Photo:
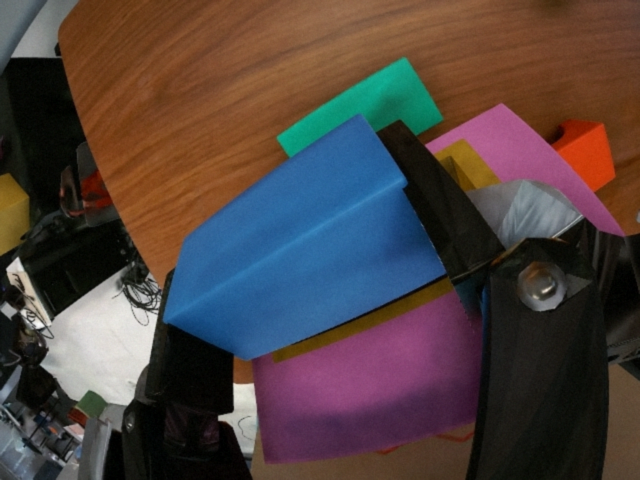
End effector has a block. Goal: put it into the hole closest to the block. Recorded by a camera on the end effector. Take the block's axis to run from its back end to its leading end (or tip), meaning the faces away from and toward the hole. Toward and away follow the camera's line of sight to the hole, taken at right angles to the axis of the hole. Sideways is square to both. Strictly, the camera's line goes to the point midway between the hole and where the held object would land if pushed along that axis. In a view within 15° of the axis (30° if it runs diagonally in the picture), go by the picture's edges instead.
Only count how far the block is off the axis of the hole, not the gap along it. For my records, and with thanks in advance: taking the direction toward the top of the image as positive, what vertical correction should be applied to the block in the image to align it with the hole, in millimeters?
+14.9 mm
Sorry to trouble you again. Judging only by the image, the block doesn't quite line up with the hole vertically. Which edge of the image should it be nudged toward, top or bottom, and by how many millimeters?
Top, 14.9 mm
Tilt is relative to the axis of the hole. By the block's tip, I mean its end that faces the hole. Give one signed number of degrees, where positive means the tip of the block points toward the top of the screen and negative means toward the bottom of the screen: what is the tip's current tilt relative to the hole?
-4
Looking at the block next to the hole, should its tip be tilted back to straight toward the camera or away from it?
Its tip should be tilted back away from the camera.
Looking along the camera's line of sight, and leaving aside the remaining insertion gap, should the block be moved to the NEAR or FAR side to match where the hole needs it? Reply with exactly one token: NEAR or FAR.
NEAR
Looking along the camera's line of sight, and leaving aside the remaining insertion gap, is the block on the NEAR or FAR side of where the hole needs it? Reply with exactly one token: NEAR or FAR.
FAR
